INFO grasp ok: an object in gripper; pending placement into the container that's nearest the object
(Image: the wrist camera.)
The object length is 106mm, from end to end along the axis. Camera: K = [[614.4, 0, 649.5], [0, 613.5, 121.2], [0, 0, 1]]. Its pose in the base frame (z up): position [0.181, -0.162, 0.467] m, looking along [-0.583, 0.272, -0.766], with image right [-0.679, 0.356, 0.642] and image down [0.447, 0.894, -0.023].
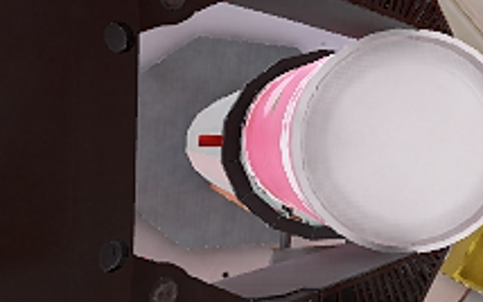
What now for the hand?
Shift the object 2.7 mm to the right and 2.6 mm toward the bottom of the picture. Then push it straight in.
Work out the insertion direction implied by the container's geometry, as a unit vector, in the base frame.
[0.00, 0.00, -1.00]
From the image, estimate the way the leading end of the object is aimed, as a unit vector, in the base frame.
[-0.01, 0.00, -1.00]
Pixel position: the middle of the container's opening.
(337, 144)
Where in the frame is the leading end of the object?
(330, 138)
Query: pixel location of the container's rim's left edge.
(241, 145)
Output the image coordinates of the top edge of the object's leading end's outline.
(331, 63)
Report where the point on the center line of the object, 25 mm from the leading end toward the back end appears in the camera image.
(345, 138)
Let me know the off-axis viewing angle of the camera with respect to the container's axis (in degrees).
13
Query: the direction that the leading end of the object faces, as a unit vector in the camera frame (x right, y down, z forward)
[-0.63, 0.02, 0.77]
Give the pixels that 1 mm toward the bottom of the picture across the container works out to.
2.4
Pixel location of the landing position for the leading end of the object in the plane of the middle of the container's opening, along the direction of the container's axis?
(330, 138)
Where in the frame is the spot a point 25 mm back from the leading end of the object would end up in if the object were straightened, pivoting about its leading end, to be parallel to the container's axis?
(346, 138)
